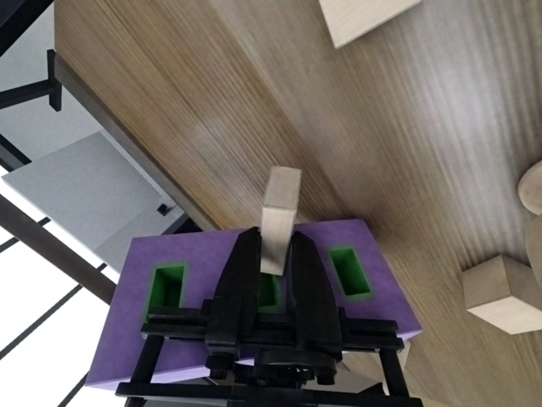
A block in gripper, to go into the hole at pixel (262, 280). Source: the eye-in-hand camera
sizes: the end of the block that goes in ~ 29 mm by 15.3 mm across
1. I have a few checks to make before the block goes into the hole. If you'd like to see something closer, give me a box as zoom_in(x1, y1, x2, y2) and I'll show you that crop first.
zoom_in(200, 170, 400, 370)
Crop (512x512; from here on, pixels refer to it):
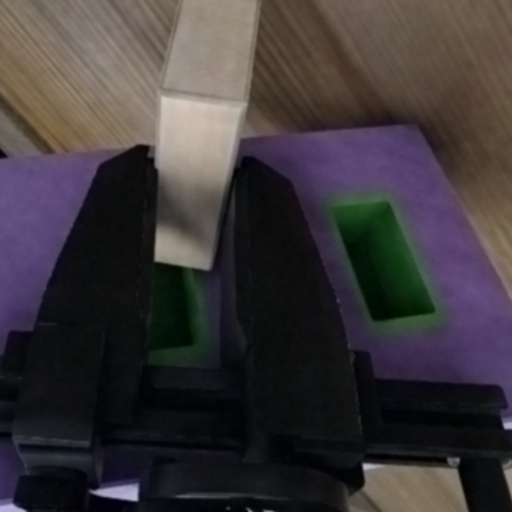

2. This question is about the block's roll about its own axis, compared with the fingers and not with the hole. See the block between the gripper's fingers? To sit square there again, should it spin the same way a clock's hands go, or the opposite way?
It should spin the opposite way to a clock's hands, by 7°.

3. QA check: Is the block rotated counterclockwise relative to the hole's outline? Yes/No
No

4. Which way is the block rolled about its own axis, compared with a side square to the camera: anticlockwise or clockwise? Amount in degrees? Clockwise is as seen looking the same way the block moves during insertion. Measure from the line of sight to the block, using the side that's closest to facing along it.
Clockwise, 2°

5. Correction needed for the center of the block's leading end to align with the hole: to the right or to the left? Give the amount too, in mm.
Left, 6 mm

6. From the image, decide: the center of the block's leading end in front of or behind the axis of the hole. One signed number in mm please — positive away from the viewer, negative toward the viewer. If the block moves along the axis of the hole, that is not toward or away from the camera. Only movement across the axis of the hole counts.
18

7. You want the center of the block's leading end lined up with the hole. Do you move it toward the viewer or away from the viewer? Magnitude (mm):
Toward, 18 mm

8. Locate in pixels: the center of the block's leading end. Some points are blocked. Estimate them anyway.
(190, 215)

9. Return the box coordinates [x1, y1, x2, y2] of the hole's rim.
[120, 222, 205, 353]

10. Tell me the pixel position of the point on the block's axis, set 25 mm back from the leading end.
(197, 157)

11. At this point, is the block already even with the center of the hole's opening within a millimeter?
Yes

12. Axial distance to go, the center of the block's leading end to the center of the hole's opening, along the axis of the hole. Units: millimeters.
0 mm

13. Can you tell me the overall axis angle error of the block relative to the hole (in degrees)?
0°
